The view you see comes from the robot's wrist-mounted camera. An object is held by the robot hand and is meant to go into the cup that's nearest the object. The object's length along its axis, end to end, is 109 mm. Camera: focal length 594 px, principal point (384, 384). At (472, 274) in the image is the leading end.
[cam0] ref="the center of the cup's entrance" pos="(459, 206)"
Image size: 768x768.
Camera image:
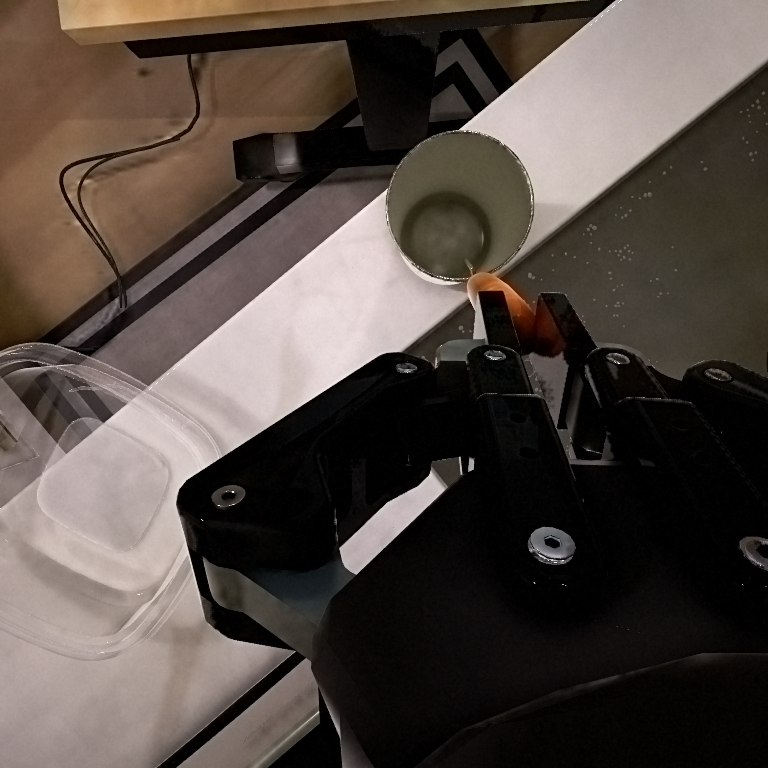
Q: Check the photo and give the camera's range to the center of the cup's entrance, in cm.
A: 27.8 cm

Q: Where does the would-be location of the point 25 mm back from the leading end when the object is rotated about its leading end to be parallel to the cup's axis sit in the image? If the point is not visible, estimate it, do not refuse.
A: (479, 269)

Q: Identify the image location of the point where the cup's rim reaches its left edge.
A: (388, 207)

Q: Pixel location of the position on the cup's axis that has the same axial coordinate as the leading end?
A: (460, 205)

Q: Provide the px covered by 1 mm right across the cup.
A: 2.2

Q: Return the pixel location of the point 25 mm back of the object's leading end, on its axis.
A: (480, 284)

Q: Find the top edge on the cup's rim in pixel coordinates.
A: (460, 133)

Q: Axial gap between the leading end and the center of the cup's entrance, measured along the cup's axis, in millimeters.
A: Hard to tell from nearly end-on: about 0 to 24 mm. A look from the side would help.

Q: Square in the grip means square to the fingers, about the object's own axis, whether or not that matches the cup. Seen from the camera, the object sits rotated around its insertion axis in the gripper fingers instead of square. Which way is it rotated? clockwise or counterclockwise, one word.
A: counterclockwise

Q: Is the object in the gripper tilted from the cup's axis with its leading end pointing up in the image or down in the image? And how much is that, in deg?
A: 13.8° up

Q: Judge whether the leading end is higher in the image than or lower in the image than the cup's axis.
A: lower

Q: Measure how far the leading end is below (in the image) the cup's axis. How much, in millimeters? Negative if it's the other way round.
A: 30.2

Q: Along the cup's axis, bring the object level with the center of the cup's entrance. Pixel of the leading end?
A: (472, 275)

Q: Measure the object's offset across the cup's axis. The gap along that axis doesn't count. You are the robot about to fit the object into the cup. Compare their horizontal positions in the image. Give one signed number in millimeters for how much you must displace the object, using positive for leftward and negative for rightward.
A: +5.9 mm

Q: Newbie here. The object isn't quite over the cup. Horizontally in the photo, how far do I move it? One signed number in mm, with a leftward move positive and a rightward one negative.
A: +5.9 mm
